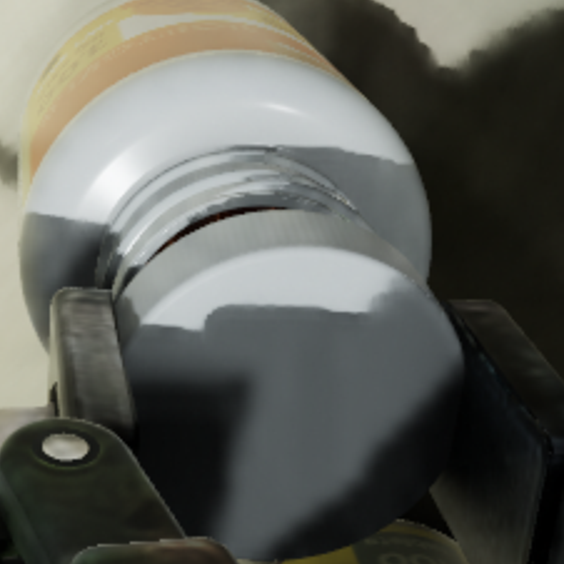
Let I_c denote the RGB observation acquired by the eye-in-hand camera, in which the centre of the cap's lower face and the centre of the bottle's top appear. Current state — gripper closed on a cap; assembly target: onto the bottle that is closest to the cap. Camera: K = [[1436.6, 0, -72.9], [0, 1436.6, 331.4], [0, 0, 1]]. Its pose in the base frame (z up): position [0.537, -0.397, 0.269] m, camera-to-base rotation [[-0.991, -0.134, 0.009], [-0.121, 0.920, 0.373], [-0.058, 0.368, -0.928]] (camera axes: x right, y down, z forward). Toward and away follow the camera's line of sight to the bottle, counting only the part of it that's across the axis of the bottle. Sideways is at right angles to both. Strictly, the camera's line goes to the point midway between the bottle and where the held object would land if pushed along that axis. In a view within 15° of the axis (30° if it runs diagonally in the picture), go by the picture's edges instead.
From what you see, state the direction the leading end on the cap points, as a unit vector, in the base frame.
[0.05, -0.08, -1.00]

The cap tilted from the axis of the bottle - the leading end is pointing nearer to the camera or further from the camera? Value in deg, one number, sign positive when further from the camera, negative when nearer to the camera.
-5

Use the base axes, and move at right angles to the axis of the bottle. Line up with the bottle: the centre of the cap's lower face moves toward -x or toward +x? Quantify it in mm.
0.8 mm +x

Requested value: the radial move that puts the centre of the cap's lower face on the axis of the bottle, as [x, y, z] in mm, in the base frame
[0.8, -1.5, 0.0]

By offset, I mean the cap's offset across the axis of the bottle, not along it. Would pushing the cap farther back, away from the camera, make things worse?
Yes

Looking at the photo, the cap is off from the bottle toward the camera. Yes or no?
No

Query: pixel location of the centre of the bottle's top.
[252, 330]

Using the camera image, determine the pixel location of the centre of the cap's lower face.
[267, 368]

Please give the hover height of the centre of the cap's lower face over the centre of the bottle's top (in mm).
8.3

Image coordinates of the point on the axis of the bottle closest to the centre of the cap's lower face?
[263, 356]

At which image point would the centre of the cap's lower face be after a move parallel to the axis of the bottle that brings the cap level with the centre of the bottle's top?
[256, 342]
